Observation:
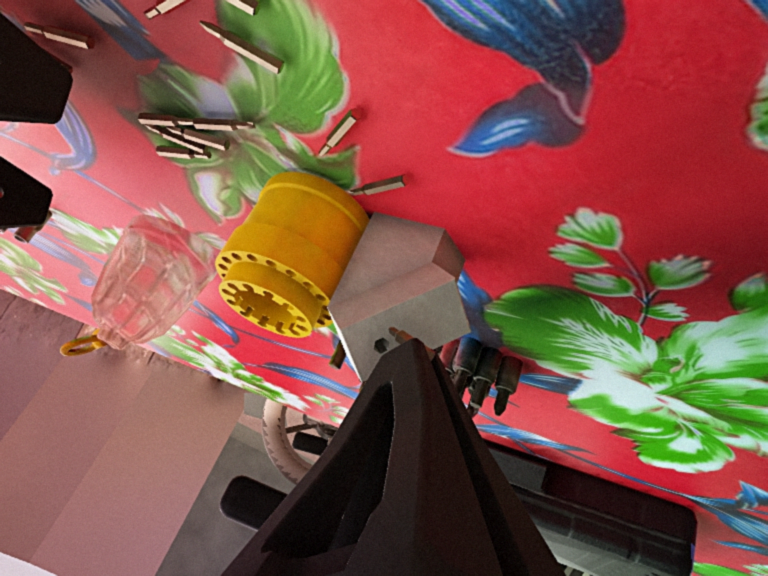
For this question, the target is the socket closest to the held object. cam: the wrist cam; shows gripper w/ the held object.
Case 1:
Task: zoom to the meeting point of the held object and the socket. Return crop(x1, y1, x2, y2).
crop(340, 260, 450, 370)
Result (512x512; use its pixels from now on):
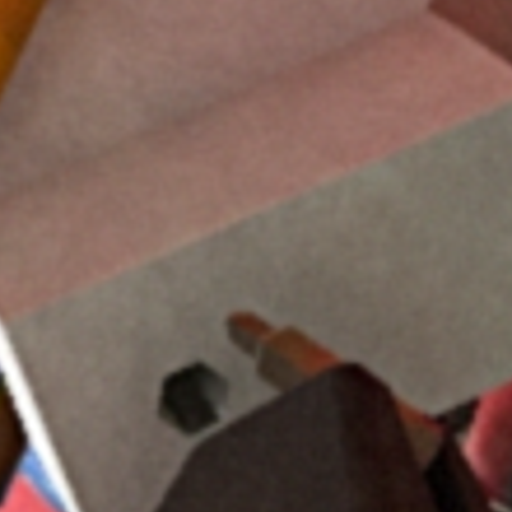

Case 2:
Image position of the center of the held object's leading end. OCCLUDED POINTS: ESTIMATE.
[231, 320]

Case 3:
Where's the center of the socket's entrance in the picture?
[193, 399]

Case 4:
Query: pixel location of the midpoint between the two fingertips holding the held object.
[321, 436]

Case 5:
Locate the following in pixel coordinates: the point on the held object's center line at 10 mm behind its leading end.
[292, 363]

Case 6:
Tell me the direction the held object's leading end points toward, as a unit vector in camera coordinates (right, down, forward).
[-0.39, -0.21, 0.90]

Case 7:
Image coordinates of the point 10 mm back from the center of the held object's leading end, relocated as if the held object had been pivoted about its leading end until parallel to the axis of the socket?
[277, 377]

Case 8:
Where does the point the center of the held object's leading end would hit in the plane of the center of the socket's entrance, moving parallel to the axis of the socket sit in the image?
[212, 295]

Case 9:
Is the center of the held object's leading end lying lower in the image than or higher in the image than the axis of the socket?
higher

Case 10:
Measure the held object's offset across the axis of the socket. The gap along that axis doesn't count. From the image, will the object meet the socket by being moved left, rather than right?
Yes

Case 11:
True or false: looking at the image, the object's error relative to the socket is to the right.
True

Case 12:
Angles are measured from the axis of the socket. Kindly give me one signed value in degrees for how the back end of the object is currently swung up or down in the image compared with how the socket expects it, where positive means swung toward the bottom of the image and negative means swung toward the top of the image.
-4°

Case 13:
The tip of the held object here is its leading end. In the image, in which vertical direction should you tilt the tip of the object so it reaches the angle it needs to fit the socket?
Up

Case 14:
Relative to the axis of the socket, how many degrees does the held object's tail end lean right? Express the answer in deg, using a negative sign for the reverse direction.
6

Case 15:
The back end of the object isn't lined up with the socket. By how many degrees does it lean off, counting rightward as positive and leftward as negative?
+6°
